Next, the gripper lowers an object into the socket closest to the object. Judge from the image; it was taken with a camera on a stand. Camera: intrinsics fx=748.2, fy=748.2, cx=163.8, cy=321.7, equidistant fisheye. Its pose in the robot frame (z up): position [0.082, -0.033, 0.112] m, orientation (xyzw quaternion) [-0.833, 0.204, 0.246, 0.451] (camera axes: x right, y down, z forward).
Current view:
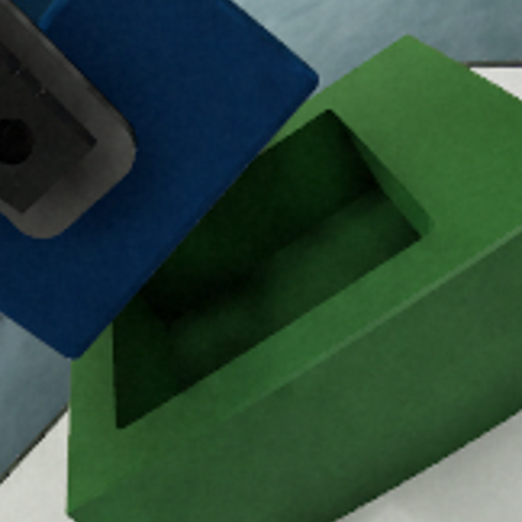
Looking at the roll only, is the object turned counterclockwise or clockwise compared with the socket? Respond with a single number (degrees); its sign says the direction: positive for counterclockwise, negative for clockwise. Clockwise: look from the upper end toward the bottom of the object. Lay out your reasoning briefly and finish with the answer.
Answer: Across its bottom, its midline runs from (93, 292) to (295, 57)
Matched to the socket, that would run from (93, 291) to (295, 57)
So it's rolled about 0°
Final answer: 0

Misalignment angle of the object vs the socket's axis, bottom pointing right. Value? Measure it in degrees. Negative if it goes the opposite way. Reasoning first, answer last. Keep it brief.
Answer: Bottom at (189, 179)
10 mm back along its center line: (148, 147)
If it were straight, that would be at (158, 140)
The difference has a component of 11.8 px left
At about 5.21 px/mm, that's 11.8 / 5.21 = 2.3 mm
Its upper end leans asin(2.3 / 10) = 13° that way, so its bottom points right
Final answer: +13

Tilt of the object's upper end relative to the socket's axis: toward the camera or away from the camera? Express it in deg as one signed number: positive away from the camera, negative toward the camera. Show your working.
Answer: If it were straight, the object would be seen about 69° from end-on
It's seen about 79° from end-on
Its upper end leans 79 - 69 = 10° away from the camera, so its bottom points toward the camera
Final answer: +10

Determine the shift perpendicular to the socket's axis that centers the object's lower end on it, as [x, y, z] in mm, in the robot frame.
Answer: [-0.3, -0.2, 0.0]

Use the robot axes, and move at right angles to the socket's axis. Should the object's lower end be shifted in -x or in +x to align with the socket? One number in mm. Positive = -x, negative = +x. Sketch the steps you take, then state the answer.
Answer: Move right ≈ -0.3 mm, along [1.00, 0.09, 0.00]
Move away from the camera ≈ -0.2 mm, along [-0.09, 1.00, 0.00]
x: -0.3 × 1.0 + -0.2 × -0.09 = -0.3 mm
Final answer: +0.3

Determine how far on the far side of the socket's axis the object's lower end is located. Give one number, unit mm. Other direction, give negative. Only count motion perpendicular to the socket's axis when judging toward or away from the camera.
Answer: +0.2

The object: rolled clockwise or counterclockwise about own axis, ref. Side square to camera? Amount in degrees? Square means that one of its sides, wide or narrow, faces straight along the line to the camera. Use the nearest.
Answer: 12° clockwise

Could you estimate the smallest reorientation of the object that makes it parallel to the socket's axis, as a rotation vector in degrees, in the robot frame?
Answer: [9, 14, 0]

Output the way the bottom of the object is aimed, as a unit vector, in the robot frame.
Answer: [0.24, -0.15, -0.96]

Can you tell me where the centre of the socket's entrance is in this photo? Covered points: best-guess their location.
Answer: (239, 245)

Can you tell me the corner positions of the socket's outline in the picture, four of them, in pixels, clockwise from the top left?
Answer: (109, 259), (329, 107), (439, 226), (115, 433)

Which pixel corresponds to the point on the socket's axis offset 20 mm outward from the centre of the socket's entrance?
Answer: (182, 173)

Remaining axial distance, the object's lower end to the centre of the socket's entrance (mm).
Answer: 18.3 mm

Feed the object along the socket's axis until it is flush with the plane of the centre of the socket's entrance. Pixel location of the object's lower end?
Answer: (240, 244)
